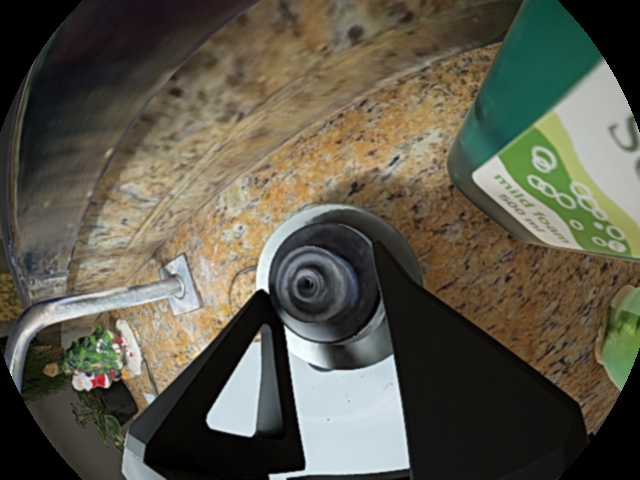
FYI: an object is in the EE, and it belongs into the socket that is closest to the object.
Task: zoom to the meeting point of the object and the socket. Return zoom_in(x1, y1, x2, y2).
zoom_in(230, 150, 450, 370)
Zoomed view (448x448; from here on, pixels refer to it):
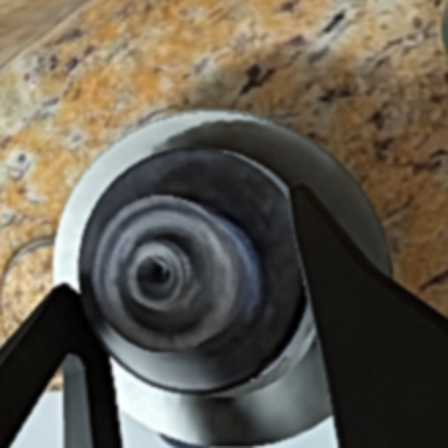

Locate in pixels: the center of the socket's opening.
(206, 294)

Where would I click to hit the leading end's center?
(194, 271)

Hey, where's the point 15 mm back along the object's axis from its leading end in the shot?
(163, 274)

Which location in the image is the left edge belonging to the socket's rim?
(104, 284)

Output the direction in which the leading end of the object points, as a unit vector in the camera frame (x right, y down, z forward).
[0.38, 0.13, 0.92]

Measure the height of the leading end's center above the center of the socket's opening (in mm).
7.9 mm

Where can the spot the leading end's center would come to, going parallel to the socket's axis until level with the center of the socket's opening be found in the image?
(205, 263)

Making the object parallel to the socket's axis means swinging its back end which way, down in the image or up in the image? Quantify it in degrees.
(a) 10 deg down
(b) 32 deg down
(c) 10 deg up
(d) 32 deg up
a

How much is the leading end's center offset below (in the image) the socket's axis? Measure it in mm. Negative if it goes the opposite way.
-7.1

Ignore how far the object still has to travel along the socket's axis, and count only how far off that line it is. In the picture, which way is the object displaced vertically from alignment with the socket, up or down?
Up

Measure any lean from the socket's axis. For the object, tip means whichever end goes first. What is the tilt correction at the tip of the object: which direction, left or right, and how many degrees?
Left, 4°

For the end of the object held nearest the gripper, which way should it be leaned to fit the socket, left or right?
right
